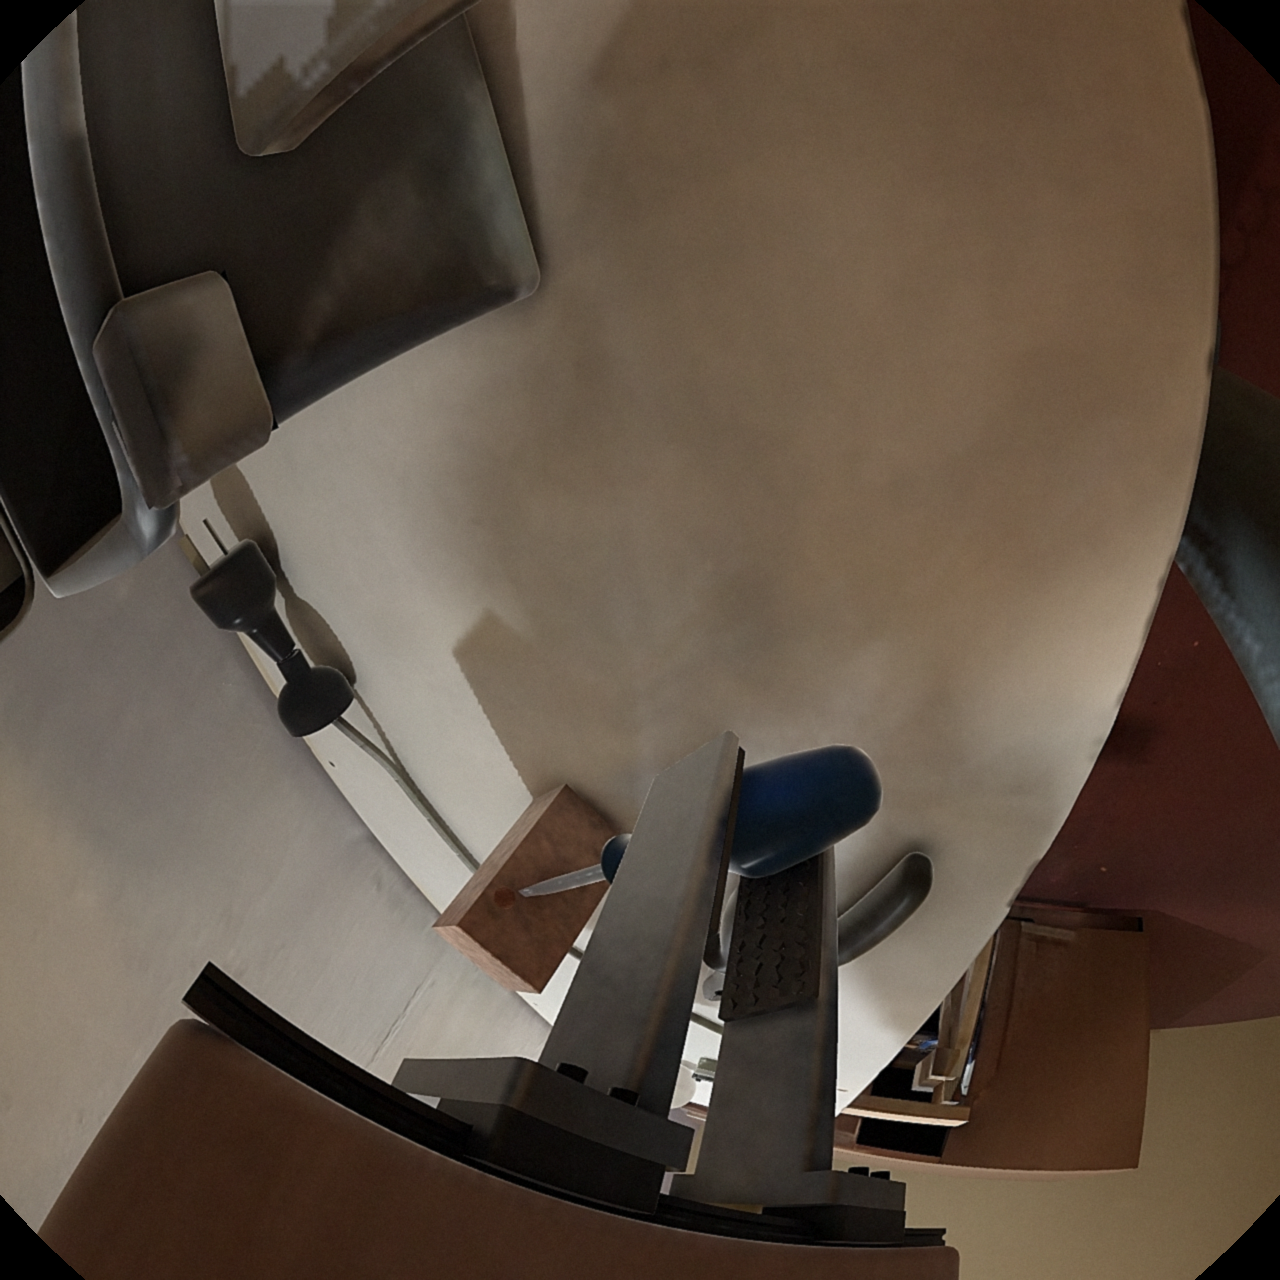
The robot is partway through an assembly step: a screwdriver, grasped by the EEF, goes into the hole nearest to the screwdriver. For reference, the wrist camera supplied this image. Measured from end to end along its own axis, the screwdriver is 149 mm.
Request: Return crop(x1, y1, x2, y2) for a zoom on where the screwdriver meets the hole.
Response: crop(490, 850, 590, 950)
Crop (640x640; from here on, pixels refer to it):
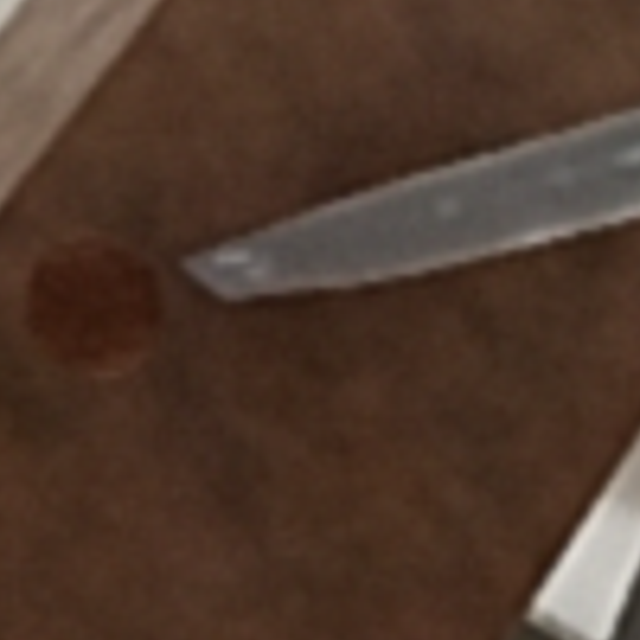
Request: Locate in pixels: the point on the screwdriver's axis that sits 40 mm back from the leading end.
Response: (565, 181)
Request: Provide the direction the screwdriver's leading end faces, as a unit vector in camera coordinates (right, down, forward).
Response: [-0.61, 0.47, 0.64]
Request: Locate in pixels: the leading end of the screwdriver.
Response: (207, 280)
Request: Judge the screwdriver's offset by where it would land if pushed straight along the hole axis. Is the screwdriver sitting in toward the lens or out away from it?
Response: out
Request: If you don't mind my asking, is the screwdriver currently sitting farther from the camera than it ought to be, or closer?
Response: farther
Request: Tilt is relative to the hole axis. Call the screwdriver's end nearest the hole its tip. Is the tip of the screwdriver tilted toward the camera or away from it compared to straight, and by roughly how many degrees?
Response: Toward the camera, 2°
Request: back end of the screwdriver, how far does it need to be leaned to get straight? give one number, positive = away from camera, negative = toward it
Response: -2°
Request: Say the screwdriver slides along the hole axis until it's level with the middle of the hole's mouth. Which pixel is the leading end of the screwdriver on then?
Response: (199, 281)
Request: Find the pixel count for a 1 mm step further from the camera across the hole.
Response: 15.3
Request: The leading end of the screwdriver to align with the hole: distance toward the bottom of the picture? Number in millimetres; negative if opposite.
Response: 0.2
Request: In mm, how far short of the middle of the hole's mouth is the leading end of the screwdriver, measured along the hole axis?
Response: 1.1 mm
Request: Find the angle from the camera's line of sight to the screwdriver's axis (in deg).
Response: 28°
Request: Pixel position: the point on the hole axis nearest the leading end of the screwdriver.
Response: (102, 303)
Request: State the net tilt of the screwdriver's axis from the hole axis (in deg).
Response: 3°
